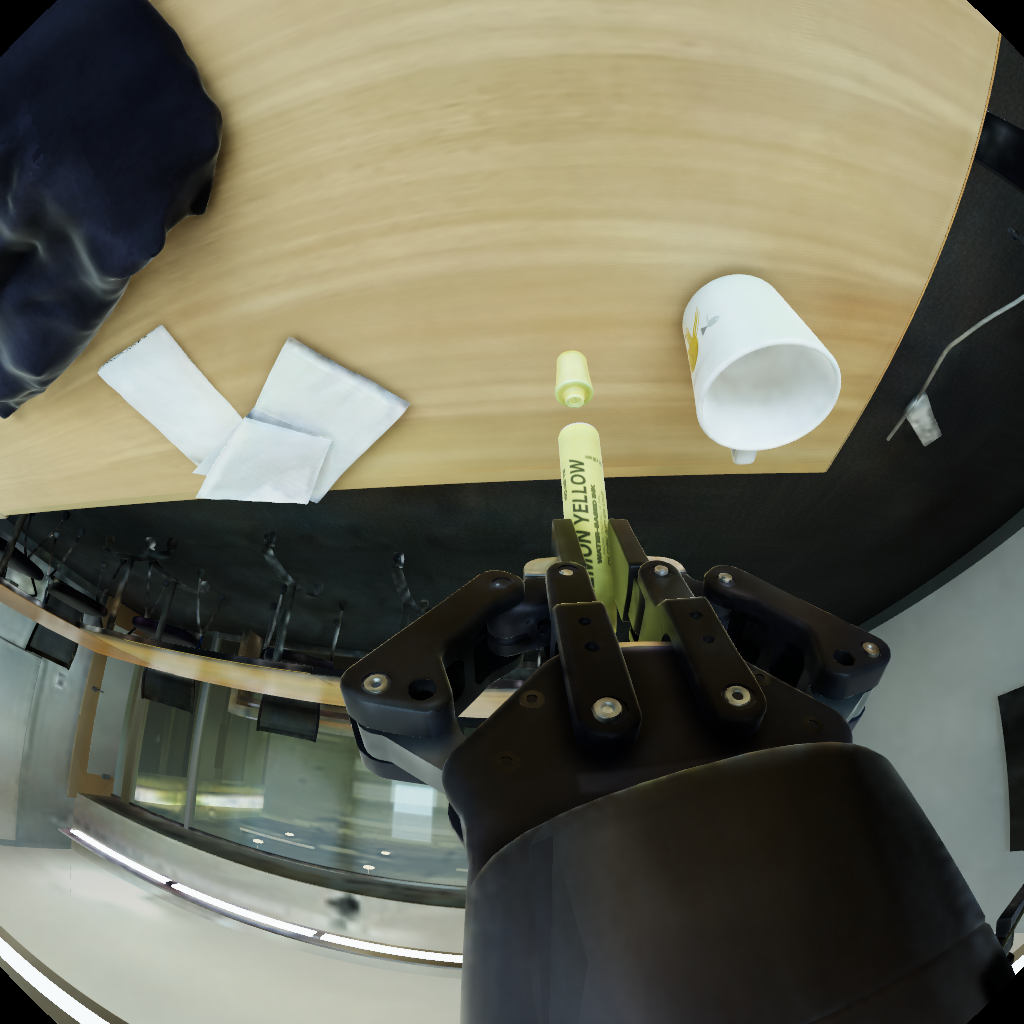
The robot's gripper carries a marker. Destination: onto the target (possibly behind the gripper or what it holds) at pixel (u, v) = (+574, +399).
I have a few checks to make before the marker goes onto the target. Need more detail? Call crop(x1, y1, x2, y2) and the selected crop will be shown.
crop(510, 350, 650, 490)
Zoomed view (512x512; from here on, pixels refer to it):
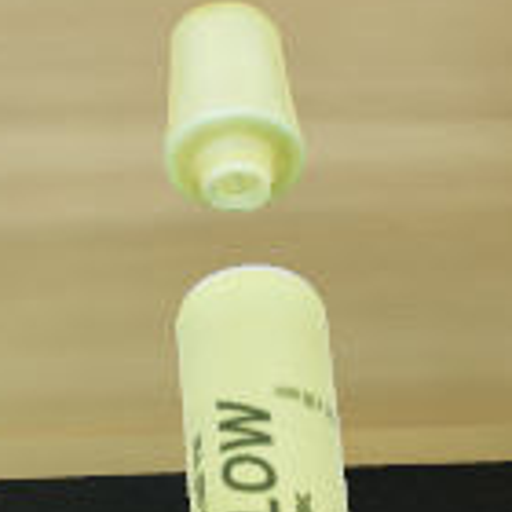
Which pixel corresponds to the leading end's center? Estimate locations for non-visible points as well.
(250, 312)
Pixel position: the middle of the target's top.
(236, 181)
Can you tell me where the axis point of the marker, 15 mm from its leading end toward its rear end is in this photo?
(259, 406)
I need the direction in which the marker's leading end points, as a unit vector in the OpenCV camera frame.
[0.01, -0.84, 0.55]
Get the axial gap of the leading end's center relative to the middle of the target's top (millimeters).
21
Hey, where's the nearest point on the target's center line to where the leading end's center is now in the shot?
(245, 299)
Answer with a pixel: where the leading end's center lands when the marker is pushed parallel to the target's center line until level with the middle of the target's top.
(241, 194)
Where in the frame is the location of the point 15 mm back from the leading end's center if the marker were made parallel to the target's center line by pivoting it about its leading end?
(256, 409)
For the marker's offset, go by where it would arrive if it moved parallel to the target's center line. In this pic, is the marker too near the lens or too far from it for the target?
Too far
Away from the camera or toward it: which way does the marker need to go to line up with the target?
toward
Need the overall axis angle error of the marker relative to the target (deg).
2.0
